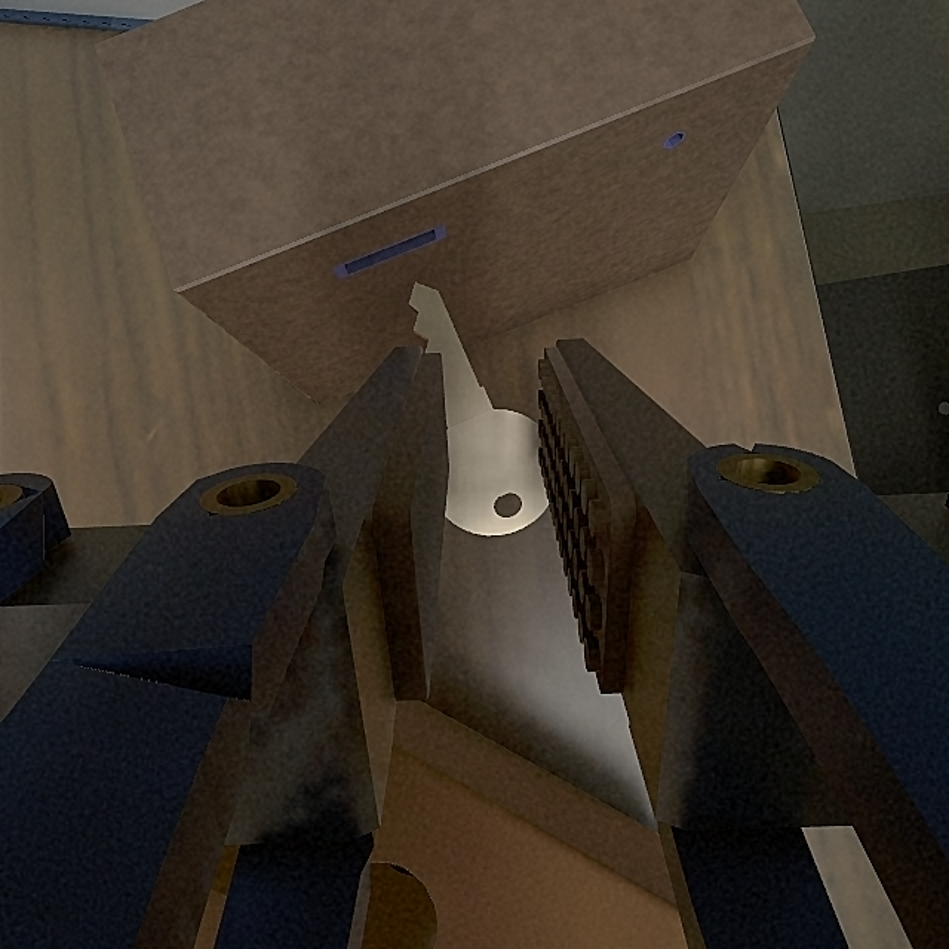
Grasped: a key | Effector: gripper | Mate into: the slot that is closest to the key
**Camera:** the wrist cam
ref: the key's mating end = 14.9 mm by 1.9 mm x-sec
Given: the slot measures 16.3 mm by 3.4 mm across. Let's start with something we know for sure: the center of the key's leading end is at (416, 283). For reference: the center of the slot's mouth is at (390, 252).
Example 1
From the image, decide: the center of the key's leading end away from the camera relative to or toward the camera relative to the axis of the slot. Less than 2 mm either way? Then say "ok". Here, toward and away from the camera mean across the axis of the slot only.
away
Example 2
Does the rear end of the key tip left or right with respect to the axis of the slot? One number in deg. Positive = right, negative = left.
+0.7
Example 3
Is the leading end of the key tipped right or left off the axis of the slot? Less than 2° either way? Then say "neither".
neither
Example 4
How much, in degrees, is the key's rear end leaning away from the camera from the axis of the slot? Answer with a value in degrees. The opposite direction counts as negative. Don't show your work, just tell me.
+5.6
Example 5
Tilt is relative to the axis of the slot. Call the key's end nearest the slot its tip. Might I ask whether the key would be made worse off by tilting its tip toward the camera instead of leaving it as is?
Yes
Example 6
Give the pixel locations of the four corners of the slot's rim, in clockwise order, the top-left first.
(342, 265), (434, 229), (436, 239), (348, 274)
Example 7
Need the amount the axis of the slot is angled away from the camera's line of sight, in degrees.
60.5
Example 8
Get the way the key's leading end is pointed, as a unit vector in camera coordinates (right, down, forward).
[-0.37, -0.93, 0.06]
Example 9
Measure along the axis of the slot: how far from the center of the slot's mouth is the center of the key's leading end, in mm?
6 mm
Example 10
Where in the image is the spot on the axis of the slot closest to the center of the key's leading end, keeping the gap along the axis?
(401, 281)
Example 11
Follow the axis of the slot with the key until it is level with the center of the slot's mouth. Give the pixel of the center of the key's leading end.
(405, 255)
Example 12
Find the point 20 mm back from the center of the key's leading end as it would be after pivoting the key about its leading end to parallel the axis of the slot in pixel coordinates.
(457, 388)
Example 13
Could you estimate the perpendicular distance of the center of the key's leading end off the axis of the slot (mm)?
4
